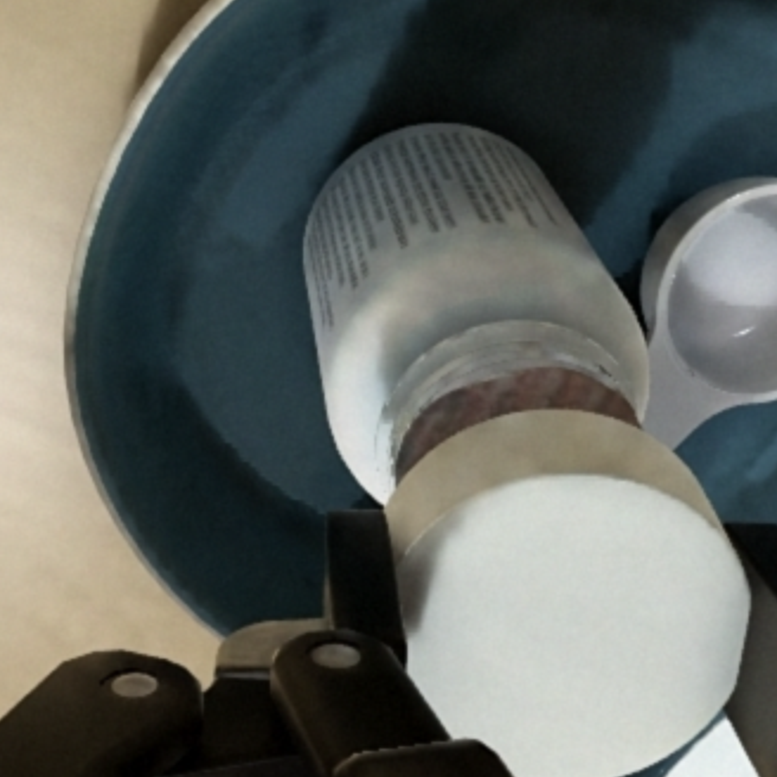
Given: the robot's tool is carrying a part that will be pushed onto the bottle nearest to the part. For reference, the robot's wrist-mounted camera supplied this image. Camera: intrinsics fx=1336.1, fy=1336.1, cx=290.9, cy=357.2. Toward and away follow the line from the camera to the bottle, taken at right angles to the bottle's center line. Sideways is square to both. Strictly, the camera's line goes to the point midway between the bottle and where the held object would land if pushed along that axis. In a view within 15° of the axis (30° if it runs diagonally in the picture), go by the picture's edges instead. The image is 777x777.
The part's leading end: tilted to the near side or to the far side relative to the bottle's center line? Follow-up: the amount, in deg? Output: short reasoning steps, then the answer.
Leading end at x=542, y=564
10 mm back along its center line: x=555, y=607
If it were straight, that would be at x=560, y=613
The difference has a component of 7.1 px to the near side
At about 6.45 px/mm, that's 7.1 / 6.45 = 1.1 mm
Its rear end leans asin(1.1 / 10) = 6° that way, so its leading end points to the far side
=> 6° to the far side
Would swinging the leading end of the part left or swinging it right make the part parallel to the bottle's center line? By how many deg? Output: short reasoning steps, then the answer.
Leading end at x=542, y=564
10 mm back along its center line: x=555, y=607
If it were straight, that would be at x=560, y=613
The difference has a component of 3.4 px left
At about 8.32 px/mm, that's 3.4 / 8.32 = 0.4 mm
Its rear end leans asin(0.4 / 10) = 2° that way, so its leading end points right
=> 2° left
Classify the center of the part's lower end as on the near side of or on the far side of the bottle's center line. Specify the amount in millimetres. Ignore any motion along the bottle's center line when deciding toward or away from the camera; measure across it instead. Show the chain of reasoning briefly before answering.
Leading end at x=542, y=564, bottle at x=526, y=483
Gap along the axis ≈ 17.1 mm
Pushed straight on, it lands at x=515, y=490
Its miss has a component of 3.6 px to the far side
Scale that way ≈ 5.93 px/mm
Offset = 3.6 / 5.93 = 0.6 mm
=> 0.6 mm to the far side
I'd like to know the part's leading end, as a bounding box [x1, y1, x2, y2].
[370, 407, 715, 706]
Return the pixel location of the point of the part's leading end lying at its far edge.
x=592, y=697
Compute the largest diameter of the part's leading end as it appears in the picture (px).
348
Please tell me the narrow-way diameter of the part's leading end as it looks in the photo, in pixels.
295
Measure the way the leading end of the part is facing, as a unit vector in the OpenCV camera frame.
[0.02, -0.38, 0.92]
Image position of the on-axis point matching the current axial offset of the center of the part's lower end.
x=554, y=556
